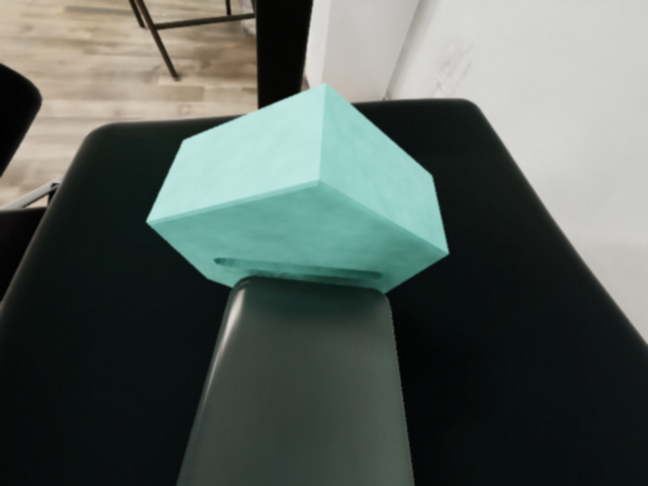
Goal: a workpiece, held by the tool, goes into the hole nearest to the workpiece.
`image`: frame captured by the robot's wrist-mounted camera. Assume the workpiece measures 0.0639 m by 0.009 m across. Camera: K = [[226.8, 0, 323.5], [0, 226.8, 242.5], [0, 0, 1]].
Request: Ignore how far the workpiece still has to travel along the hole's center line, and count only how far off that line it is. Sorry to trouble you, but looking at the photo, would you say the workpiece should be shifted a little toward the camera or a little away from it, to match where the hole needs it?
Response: toward
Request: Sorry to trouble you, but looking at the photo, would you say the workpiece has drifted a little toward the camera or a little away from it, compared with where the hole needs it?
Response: away
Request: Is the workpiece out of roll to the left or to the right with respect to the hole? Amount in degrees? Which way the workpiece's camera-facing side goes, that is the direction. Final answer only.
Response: right, 1.5 deg
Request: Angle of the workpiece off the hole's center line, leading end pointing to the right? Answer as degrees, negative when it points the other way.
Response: 0.0
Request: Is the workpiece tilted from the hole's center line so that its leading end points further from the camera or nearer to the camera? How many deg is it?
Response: further, 8.0 deg
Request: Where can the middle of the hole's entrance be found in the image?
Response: [302, 269]
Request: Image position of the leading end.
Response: [314, 283]
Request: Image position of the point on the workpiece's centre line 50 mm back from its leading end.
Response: [304, 439]
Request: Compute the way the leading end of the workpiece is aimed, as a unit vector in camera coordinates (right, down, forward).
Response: [0.03, -0.83, 0.56]
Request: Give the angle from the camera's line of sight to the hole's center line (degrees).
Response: 70.8 deg
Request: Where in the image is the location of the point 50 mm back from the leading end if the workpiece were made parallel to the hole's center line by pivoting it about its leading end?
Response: [304, 433]
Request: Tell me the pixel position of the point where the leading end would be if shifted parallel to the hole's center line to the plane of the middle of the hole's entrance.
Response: [314, 278]
